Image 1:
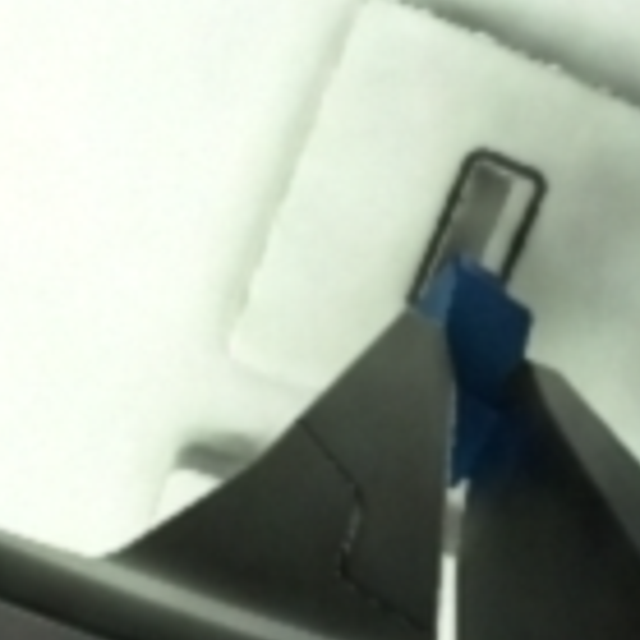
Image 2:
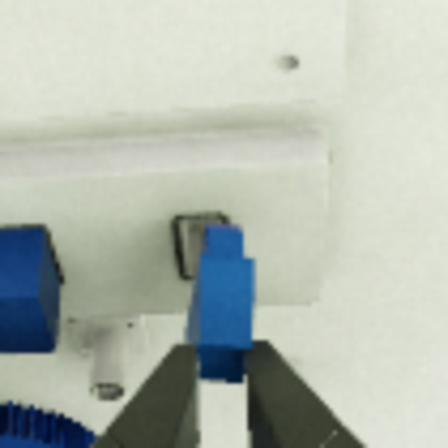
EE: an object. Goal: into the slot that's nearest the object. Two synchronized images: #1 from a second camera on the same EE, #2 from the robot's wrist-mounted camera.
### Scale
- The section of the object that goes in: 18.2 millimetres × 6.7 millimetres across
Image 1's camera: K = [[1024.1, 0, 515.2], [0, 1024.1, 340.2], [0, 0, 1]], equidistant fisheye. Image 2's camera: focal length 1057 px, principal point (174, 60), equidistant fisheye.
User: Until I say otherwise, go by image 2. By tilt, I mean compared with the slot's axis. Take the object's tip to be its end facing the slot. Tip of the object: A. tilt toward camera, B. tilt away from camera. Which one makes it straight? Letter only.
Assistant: A
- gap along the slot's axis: 10 mm
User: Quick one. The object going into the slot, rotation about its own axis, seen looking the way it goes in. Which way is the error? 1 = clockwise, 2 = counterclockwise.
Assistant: 1
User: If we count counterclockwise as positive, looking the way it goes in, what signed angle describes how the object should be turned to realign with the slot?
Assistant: 12°
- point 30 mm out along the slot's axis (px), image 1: (523, 290)
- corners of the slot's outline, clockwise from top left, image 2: (180, 220), (219, 218), (224, 274), (188, 276)
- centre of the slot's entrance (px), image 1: (476, 244)
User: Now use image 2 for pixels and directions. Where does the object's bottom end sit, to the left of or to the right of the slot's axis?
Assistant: right
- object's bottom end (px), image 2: (216, 260)
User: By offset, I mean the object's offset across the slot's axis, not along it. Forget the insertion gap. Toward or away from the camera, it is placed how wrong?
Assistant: Too much toward the camera
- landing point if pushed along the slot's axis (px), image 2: (214, 219)
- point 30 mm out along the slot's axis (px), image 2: (208, 381)
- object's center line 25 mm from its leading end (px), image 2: (221, 361)
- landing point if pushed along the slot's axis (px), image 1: (426, 306)
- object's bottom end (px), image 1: (435, 323)
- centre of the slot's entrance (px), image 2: (203, 248)
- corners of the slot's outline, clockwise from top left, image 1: (479, 161), (533, 184), (474, 325), (419, 304)
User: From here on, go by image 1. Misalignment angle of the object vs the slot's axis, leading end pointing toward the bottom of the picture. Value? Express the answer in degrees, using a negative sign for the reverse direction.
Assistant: -11
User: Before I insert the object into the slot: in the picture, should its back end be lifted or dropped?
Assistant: Lifted
